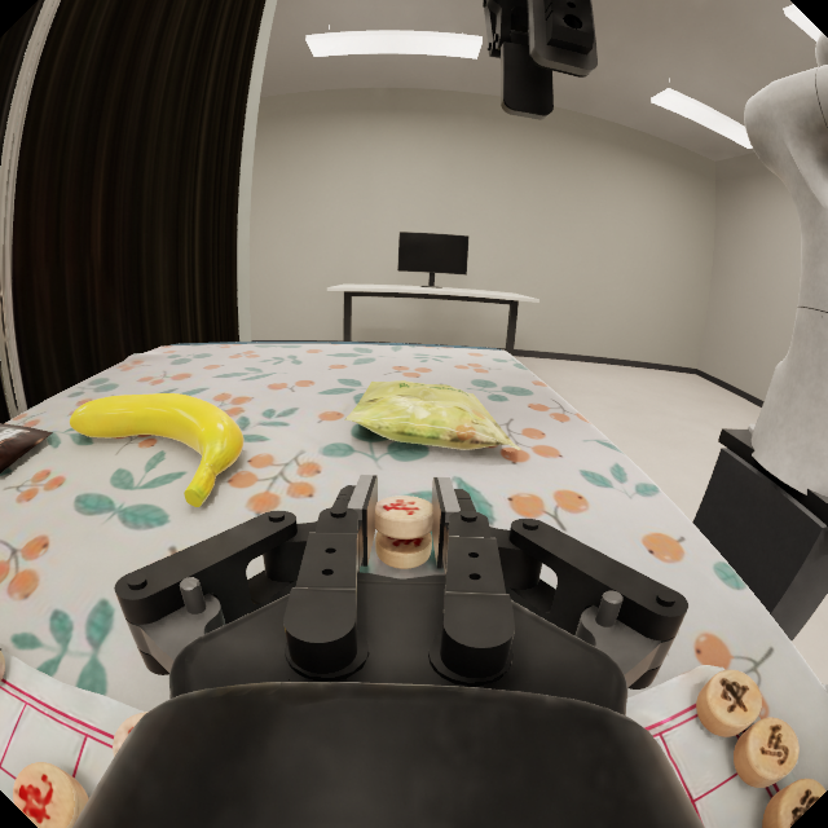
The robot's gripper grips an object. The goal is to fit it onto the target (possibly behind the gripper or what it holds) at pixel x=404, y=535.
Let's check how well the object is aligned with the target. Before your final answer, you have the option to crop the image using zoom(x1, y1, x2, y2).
zoom(340, 470, 470, 600)
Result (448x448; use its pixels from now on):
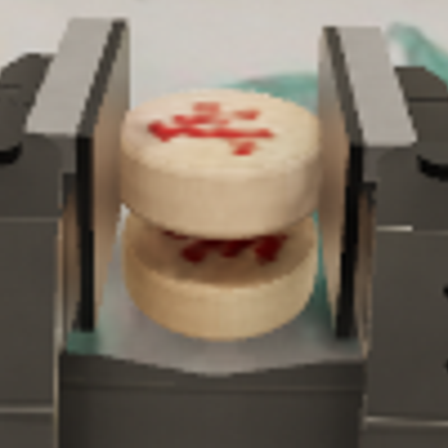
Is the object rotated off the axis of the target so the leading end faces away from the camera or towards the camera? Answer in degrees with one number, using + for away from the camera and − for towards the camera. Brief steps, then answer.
Leading end at [220, 196]
10 mm back along its center line: [222, 120]
If it were straight, that would be at [223, 128]
The difference has a component of 9.9 px away from the camera
At about 4.83 px/mm, that's 9.9 / 4.83 = 2.0 mm
Its upper end leans asin(2.0 / 10) = 12° that way, so its leading end points towards the camera
Answer: -12
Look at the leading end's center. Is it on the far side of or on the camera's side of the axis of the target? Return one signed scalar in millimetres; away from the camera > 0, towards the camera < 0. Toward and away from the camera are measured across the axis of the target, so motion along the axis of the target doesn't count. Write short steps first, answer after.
Leading end at [220, 196], target at [220, 226]
Gap along the axis ≈ 8.8 mm
Pushed straight on, it lands at [217, 251]
Its miss has a component of 25.0 px towards the camera
Scale that way ≈ 5.01 px/mm
Offset = 25.0 / 5.01 = 5.0 mm
Answer: -5.0
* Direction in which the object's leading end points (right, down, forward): [-0.03, 0.99, 0.16]
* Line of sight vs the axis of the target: 51°
